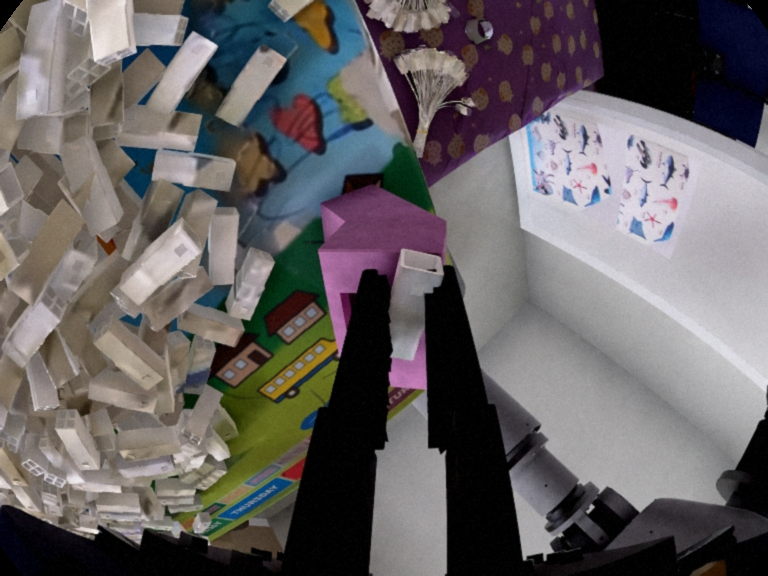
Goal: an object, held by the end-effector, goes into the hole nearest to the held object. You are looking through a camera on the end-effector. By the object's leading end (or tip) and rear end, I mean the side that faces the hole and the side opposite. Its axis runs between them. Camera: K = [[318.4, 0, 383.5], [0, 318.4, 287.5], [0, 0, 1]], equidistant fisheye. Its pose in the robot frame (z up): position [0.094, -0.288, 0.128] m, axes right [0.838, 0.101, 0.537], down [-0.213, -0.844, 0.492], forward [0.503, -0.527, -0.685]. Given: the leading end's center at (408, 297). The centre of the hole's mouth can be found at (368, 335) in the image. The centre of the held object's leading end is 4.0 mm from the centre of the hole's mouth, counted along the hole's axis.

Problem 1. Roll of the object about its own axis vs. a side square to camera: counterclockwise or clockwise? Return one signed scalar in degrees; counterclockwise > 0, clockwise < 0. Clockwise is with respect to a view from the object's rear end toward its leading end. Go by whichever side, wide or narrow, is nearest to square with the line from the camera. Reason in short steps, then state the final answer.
Across its leading end, its midline runs from (390, 293) to (426, 301)
Square to the camera, that would run from (390, 297) to (427, 297)
So it's rolled about 13° clockwise
Answer: -13

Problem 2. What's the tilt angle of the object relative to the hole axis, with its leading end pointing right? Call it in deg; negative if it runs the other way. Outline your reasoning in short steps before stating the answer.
Leading end at (408, 297)
10 mm back along its center line: (408, 320)
If it were straight, that would be at (402, 320)
The difference has a component of 5.8 px right
At about 4.32 px/mm, that's 5.8 / 4.32 = 1.3 mm
Its rear end leans asin(1.3 / 10) = 7° that way, so its leading end points left
Answer: -7

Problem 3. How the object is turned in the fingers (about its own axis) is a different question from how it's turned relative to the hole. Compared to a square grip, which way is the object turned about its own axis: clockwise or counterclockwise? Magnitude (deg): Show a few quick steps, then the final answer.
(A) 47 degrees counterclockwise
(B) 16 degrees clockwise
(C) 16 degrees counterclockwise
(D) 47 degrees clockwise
Across its leading end, its midline runs from (390, 293) to (426, 301)
Square in the fingers, that would run from (390, 298) to (427, 296)
So it's rolled about 16° clockwise
Answer: B

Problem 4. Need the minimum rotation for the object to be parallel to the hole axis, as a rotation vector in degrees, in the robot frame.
[0, -8, 0]

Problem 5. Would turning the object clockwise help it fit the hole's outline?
No.

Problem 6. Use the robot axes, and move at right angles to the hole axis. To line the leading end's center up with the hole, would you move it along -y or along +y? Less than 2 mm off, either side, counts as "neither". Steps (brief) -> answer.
Move right ≈ -7.1 mm, along [0.70, -0.16, 0.70]
Move farther from the camera ≈ 20.6 mm, along [-0.12, -0.99, -0.12]
y: -7.1 × -0.16 + 20.6 × -0.99 = -19.3 mm
Answer: -y

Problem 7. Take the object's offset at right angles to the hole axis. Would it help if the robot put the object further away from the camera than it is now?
Yes

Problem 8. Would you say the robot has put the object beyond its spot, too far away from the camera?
No

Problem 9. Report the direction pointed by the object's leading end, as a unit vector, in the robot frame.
[0.60, -0.01, -0.80]

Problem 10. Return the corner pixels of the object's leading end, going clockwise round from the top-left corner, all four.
(401, 248), (440, 256), (414, 338), (381, 332)

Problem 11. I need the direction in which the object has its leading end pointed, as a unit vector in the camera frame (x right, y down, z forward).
[0.07, -0.51, 0.86]

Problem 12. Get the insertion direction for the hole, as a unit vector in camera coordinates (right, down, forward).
[0.21, -0.50, 0.84]

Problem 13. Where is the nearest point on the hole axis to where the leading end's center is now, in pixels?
(364, 344)

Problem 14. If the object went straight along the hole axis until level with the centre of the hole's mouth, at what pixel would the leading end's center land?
(410, 289)
